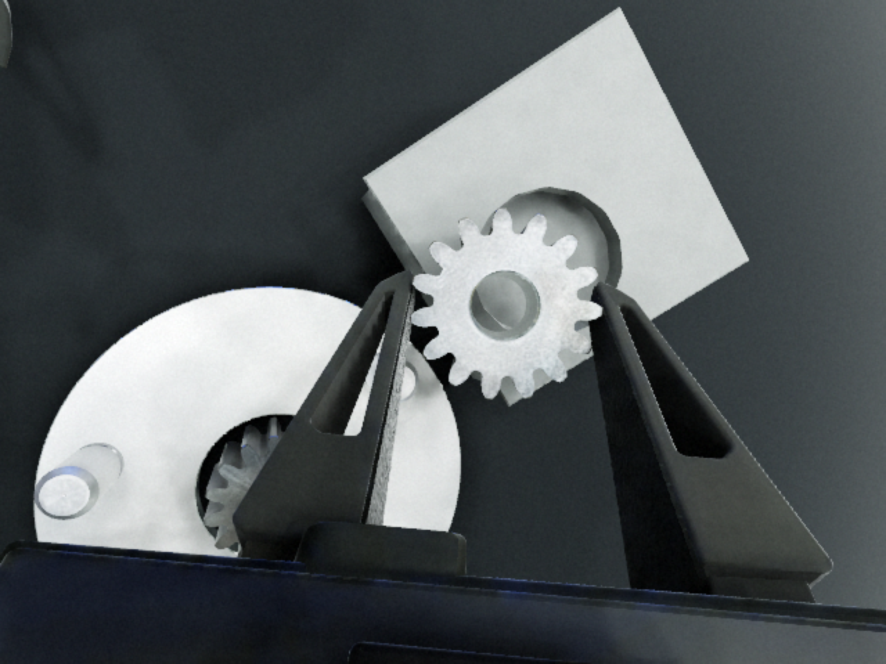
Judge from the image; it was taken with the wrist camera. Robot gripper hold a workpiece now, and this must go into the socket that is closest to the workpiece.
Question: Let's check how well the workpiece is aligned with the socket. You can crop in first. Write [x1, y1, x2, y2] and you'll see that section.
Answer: [200, 110, 650, 560]
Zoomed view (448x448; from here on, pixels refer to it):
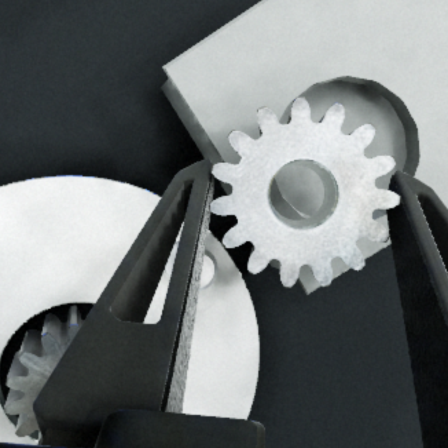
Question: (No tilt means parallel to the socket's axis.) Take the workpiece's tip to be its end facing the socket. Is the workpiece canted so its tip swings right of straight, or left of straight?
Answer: Right
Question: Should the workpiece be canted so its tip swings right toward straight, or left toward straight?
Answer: Left
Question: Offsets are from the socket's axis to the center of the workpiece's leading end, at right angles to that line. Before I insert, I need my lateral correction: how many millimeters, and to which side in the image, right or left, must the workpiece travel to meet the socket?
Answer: 16.9 mm, right
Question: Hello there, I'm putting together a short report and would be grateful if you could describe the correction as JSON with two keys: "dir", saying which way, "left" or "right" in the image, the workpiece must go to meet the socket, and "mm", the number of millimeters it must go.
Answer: {"dir": "right", "mm": 16.9}
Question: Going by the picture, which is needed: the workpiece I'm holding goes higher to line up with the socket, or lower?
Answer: higher
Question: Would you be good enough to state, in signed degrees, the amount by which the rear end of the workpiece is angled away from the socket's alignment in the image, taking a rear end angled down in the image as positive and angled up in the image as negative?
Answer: -6°
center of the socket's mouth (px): (345, 154)
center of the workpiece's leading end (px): (296, 192)
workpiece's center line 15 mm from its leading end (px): (300, 193)
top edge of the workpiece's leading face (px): (297, 113)
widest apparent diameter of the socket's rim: 153 px
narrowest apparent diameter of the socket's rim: 146 px
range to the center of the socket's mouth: 15.1 cm
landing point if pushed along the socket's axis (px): (289, 186)
